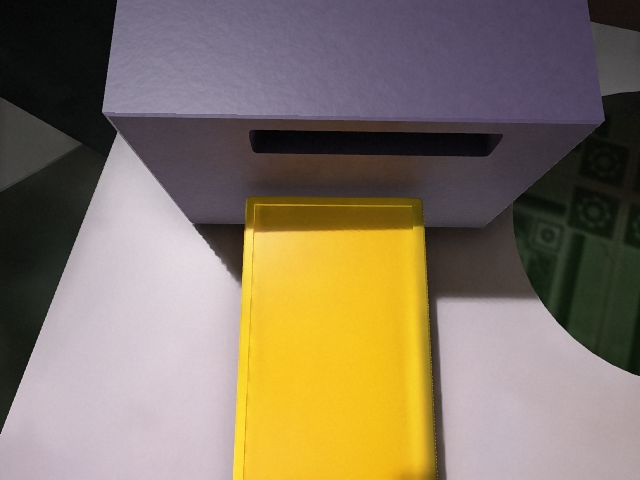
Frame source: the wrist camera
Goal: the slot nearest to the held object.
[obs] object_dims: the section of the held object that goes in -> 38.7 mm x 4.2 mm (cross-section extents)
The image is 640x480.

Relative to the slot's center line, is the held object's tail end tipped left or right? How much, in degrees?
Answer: 0°
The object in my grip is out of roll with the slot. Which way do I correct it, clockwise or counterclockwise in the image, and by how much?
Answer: Clockwise, by 3°.
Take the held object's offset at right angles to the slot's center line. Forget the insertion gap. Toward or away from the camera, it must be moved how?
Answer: Toward the camera
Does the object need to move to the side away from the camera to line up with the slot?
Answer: No
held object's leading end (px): (333, 197)
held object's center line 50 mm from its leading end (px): (333, 440)
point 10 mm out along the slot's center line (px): (374, 196)
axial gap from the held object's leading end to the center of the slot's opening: 2 mm
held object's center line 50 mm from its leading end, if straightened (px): (332, 440)
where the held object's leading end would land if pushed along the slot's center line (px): (333, 188)
